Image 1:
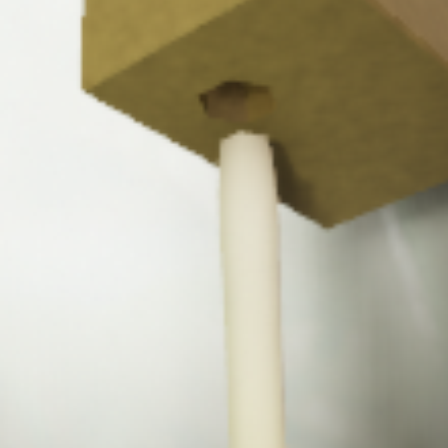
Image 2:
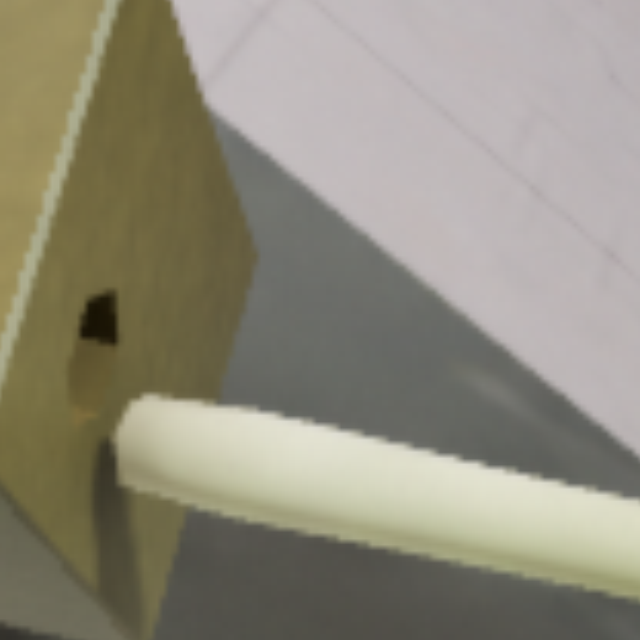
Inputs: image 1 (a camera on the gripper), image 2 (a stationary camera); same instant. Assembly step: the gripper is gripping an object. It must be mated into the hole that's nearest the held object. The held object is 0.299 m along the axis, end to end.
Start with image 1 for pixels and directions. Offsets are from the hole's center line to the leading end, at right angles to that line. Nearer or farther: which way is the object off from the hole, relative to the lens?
Farther
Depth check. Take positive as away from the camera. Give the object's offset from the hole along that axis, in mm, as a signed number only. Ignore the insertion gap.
+5.5
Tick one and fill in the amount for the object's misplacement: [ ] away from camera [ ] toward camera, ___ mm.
Away from camera, 5.5 mm
